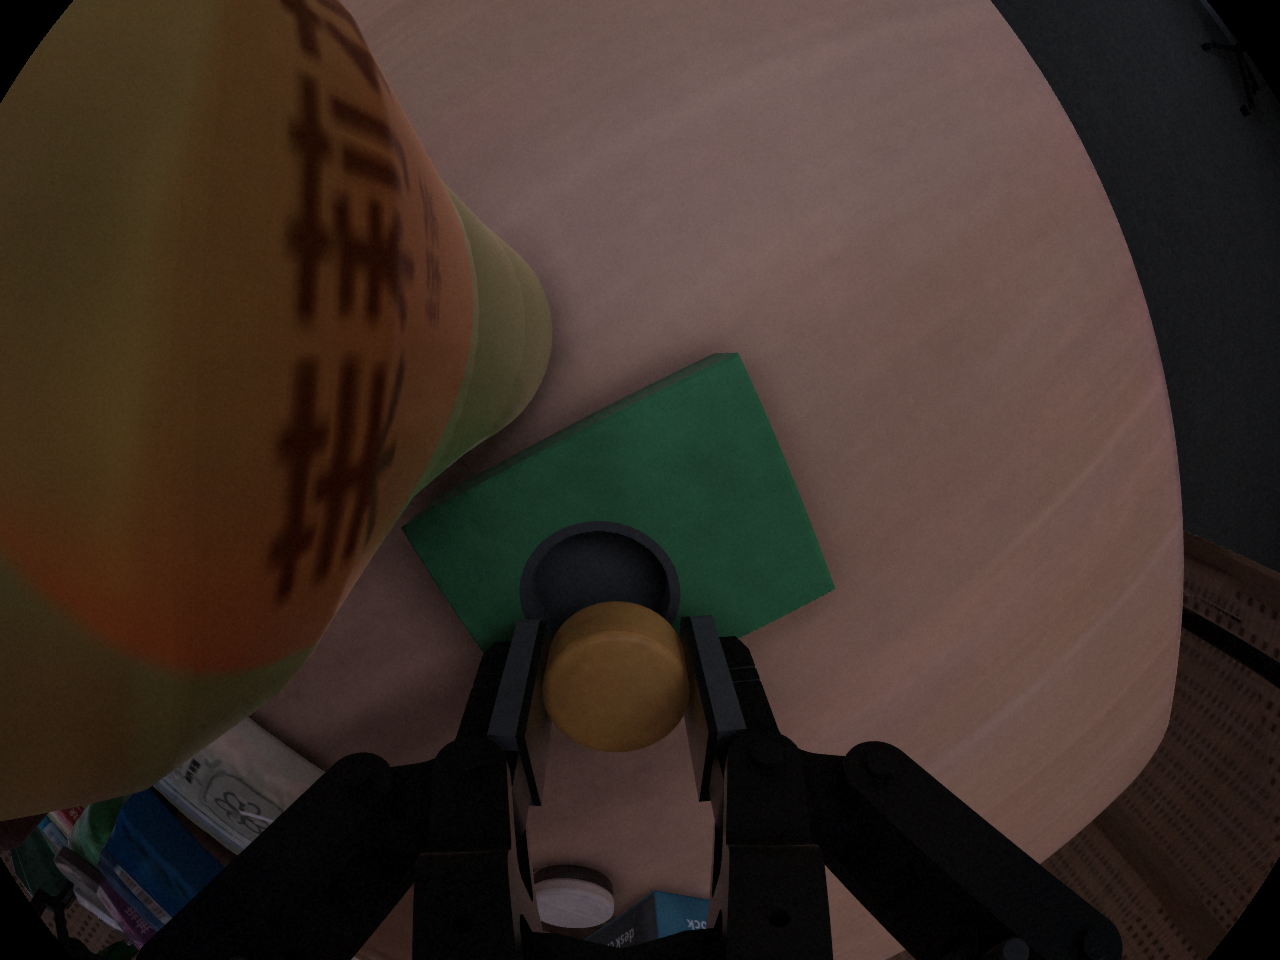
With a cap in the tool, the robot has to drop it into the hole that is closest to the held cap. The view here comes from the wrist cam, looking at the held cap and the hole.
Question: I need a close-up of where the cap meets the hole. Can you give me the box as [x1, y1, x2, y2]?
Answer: [450, 480, 750, 780]
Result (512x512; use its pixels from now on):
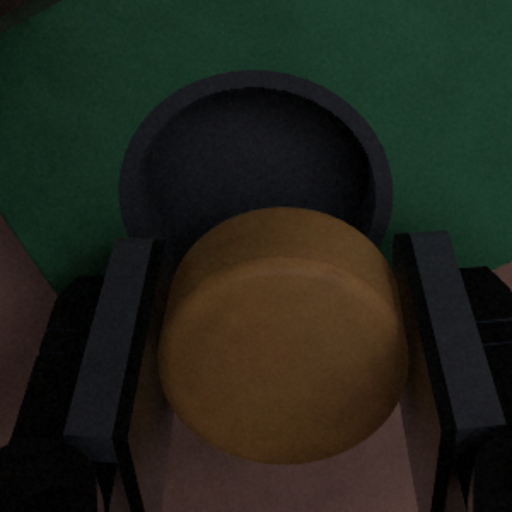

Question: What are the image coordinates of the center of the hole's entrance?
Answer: (255, 200)

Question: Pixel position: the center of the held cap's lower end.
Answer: (284, 307)

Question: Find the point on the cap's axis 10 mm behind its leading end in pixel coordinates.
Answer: (284, 345)

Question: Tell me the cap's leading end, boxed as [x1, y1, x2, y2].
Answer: [170, 203, 398, 399]

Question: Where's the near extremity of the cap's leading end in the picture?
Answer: (286, 203)

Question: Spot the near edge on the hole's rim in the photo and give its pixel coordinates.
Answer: (256, 87)

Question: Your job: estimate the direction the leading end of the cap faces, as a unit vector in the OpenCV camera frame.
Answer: [-0.04, -0.16, 0.99]

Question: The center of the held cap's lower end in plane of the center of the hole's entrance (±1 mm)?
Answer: no

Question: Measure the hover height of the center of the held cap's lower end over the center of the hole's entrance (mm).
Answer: 16

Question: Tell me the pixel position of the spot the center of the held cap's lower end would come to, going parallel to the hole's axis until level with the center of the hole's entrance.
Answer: (283, 248)

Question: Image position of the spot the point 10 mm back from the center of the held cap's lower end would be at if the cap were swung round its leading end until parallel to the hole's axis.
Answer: (285, 351)

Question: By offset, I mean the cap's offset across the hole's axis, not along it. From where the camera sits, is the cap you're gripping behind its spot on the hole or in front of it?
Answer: Behind

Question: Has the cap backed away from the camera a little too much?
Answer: Yes

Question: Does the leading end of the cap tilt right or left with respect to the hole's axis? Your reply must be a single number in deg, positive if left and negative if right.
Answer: -1

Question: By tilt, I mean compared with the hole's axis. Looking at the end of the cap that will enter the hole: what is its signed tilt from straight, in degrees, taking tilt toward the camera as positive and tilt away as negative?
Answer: -5°
